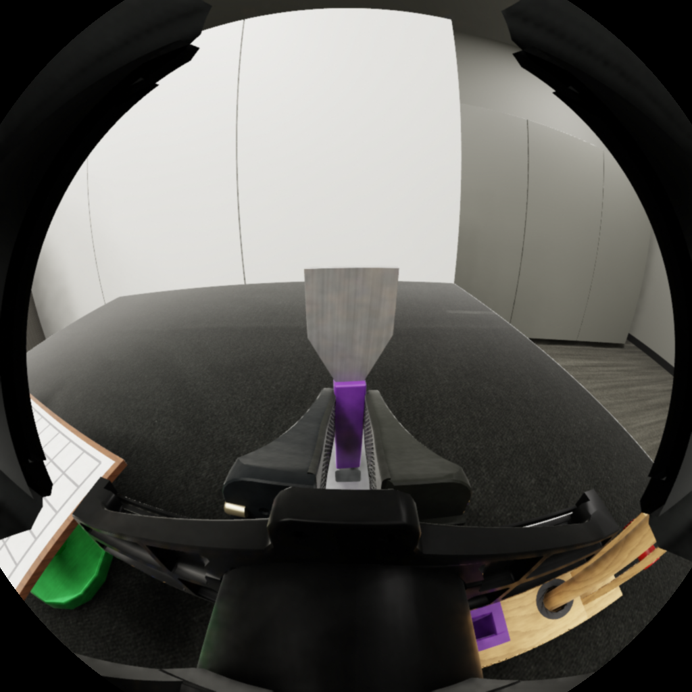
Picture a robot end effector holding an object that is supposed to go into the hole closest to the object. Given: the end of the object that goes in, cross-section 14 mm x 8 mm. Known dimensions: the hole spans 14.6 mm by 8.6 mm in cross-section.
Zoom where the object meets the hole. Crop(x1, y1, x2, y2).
crop(310, 400, 410, 500)
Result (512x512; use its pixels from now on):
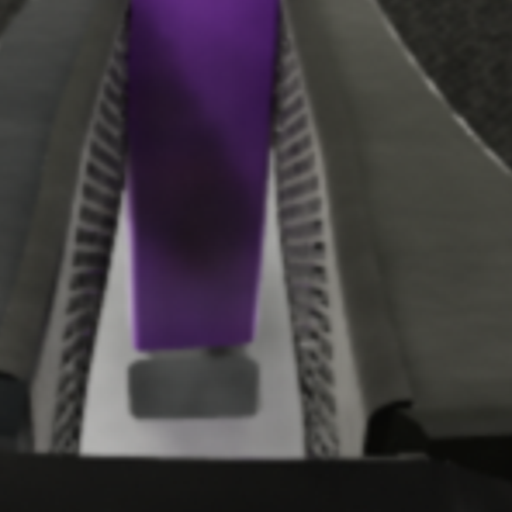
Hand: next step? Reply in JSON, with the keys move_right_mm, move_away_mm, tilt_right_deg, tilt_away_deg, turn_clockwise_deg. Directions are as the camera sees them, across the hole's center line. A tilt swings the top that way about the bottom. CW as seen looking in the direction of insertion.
{"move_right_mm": 0.3, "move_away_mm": -7.6, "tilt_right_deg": -1, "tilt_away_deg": 4, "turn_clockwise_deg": 4}
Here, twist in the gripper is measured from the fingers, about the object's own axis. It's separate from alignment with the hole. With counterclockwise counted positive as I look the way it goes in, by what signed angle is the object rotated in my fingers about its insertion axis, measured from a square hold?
7°
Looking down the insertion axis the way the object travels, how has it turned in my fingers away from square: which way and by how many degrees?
Counterclockwise, 7 degrees
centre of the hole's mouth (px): [194, 388]
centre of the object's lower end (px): [191, 324]
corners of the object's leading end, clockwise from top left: [127, 301], [248, 292], [257, 348], [132, 357]
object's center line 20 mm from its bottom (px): [194, 214]
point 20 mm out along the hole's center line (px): [193, 272]
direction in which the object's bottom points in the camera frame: [-0.01, 0.86, 0.51]
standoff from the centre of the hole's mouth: 2.1 mm
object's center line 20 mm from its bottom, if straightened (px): [191, 205]
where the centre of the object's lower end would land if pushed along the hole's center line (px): [191, 336]
